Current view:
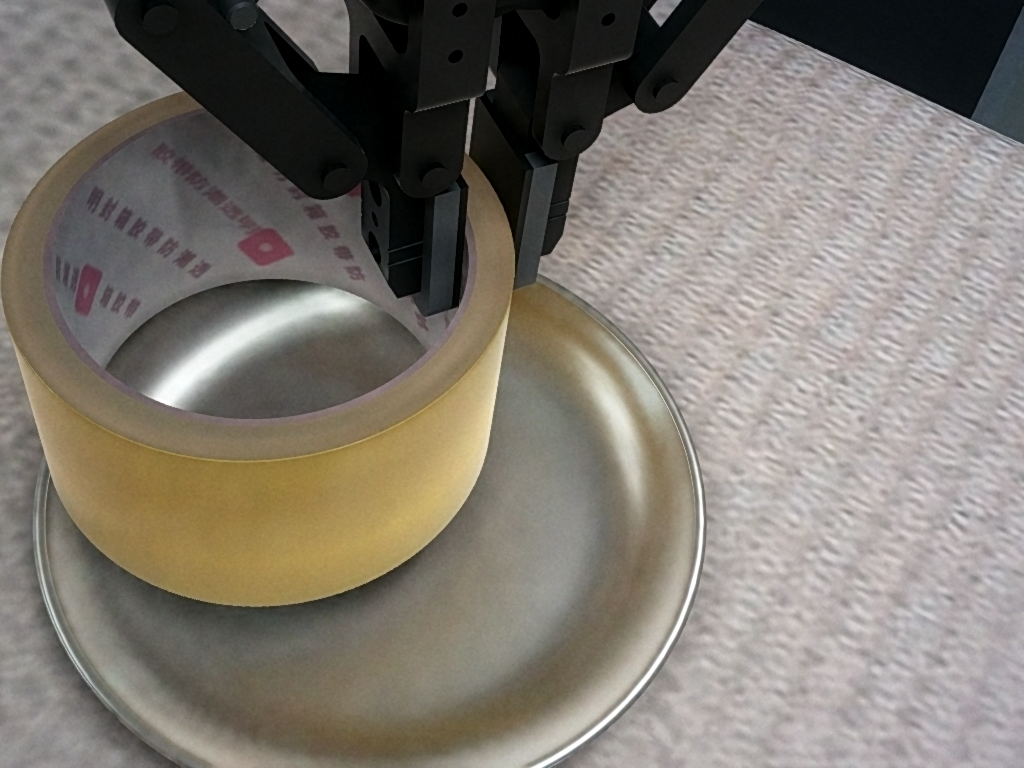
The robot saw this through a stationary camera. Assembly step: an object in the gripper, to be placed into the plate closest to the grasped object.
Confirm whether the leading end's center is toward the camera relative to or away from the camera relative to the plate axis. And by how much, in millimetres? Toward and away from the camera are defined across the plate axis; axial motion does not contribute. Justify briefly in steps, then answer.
Leading end at (272, 412), plate at (377, 484)
Gap along the axis ≈ 3.2 mm
Pushed straight in, it lands at (273, 420)
Its miss has a component of 68.3 px away from the camera
Scale that way ≈ 3.97 px/mm
Offset = 68.3 / 3.97 = 17.2 mm
Answer: Away, 17.2 mm
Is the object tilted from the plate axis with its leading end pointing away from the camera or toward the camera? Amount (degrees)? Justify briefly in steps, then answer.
If it were straight, the object would be seen about 35° from end-on
It's seen about 35° from end-on
Its top leans 35 - 35 = 0°
Answer: 0 deg
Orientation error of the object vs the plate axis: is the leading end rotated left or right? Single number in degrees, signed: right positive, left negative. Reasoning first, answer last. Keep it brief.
Leading end at (272, 412)
50 mm back along its center line: (264, 257)
If it were straight, that would be at (259, 259)
The difference has a component of 5.3 px right
At about 5.5 px/mm, that's 5.3 / 5.5 = 1.0 mm
Its top leans asin(1.0 / 50) = 1° that way, so its leading end points left
Answer: -1
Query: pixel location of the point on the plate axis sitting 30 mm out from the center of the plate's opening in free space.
(378, 402)
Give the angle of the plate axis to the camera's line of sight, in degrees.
31 deg
